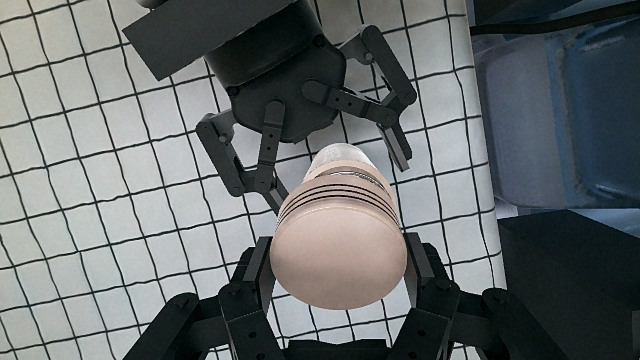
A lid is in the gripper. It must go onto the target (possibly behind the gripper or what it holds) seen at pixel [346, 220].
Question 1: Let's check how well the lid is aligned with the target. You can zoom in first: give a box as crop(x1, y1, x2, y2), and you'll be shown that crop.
crop(250, 130, 430, 310)
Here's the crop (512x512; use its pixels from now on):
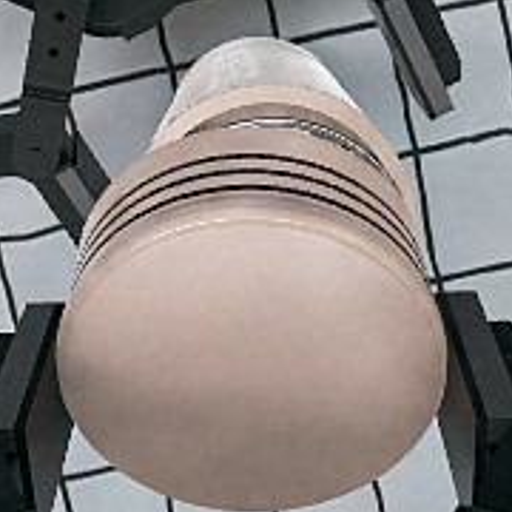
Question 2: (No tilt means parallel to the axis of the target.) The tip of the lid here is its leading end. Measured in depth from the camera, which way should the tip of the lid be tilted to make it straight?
Away from the camera
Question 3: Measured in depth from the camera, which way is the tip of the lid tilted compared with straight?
Toward the camera
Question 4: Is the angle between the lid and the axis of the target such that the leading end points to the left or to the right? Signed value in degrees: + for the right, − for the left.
2
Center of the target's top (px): (273, 256)
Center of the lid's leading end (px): (250, 278)
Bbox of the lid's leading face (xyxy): [77, 126, 424, 407]
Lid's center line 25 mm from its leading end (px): (250, 371)
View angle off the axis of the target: 16°
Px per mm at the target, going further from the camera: 5.0
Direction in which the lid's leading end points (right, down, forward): [0.04, -0.49, 0.87]
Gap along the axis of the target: 13.1 mm
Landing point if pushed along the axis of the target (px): (249, 258)
